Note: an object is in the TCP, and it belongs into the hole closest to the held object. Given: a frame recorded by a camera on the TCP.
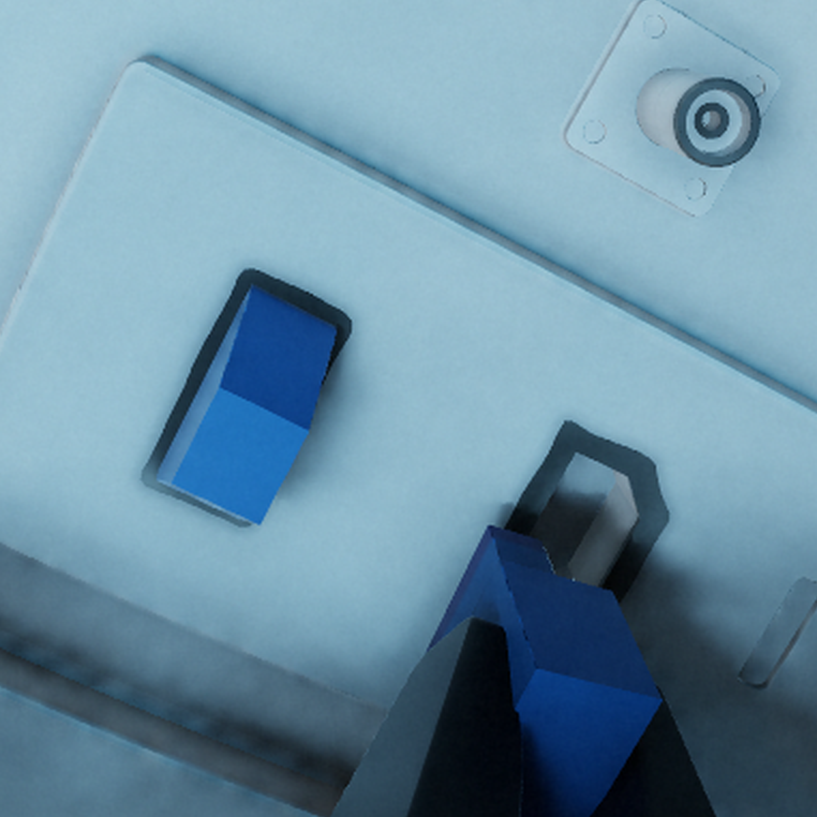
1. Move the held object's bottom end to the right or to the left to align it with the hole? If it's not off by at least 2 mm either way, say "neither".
Right

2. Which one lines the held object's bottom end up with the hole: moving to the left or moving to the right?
Right

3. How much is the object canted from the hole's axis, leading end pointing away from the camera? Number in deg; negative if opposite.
-9

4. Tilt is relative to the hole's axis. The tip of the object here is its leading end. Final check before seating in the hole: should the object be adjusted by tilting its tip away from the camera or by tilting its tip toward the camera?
It should be adjusted by tilting its tip 9° away from the camera.
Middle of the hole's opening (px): [574, 547]
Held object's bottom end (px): [489, 602]
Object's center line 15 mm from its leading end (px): [519, 695]
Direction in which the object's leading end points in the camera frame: [-0.26, -0.43, 0.86]
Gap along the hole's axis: 0.7 cm
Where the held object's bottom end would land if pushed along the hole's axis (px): [480, 574]
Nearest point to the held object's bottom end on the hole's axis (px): [587, 573]
